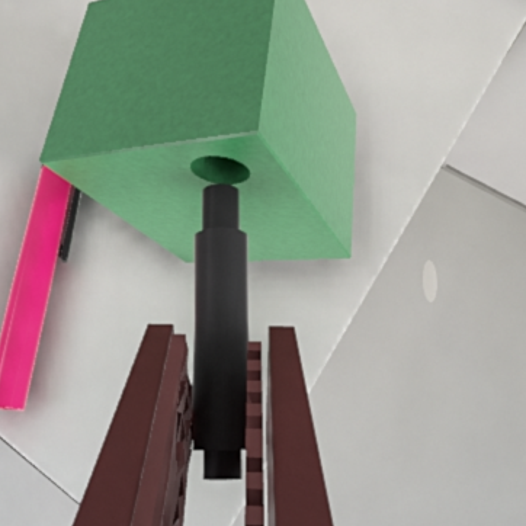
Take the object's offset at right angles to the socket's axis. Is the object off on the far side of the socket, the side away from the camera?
Yes
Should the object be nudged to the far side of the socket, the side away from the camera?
No
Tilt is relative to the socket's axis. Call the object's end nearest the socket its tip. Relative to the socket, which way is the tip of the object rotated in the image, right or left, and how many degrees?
Left, 8.2 degrees
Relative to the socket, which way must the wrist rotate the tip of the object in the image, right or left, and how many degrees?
Right, 8.2 degrees
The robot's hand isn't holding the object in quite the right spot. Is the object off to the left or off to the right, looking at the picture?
It's off to the right.
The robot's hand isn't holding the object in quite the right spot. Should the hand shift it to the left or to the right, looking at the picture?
It should shift it to the left.
